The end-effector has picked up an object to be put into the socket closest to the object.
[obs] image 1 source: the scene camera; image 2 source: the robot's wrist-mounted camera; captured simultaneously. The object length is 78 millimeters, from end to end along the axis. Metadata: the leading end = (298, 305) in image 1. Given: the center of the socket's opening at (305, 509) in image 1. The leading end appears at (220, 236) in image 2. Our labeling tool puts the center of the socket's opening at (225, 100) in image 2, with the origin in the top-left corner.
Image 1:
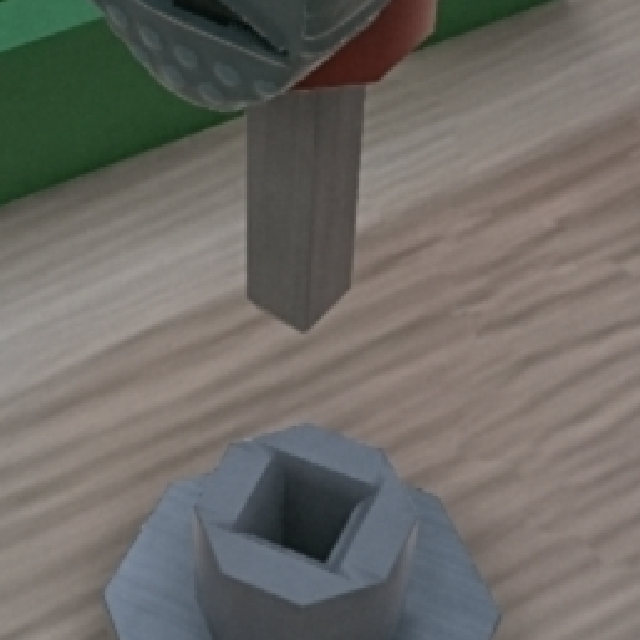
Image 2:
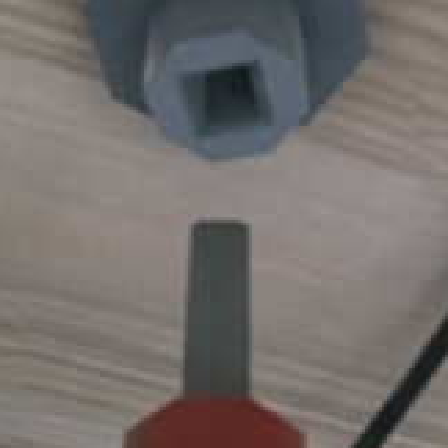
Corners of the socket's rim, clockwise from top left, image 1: (279, 453), (374, 489), (333, 568), (235, 529)
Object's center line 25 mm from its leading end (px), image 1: (305, 108)
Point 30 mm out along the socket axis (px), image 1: (316, 335)
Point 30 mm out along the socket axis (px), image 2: (223, 230)
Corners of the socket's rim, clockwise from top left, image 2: (178, 76), (256, 62), (271, 124), (197, 137)
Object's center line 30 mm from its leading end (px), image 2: (216, 418)
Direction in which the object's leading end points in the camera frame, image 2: [0.02, -0.63, 0.78]
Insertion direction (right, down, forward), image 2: [0.02, -0.63, 0.77]
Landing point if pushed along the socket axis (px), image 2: (223, 89)
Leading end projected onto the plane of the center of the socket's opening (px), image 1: (288, 502)
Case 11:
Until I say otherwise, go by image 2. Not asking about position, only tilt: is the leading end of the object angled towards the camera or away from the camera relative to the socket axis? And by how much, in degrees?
Away, 1 deg
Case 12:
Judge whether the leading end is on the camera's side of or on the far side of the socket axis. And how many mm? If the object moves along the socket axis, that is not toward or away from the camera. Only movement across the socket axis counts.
Camera's side, 2.1 mm
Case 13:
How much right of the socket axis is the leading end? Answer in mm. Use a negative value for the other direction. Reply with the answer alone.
-0.4
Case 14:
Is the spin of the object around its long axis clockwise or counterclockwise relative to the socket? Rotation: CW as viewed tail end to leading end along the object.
Clockwise
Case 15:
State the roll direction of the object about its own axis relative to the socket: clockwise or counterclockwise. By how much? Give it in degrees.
Clockwise, 12 deg
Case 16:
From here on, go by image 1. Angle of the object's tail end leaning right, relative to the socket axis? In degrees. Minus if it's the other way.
-1
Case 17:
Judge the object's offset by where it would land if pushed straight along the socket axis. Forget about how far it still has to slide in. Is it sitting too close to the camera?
No
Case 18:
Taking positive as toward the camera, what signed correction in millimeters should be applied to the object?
+0.9 mm
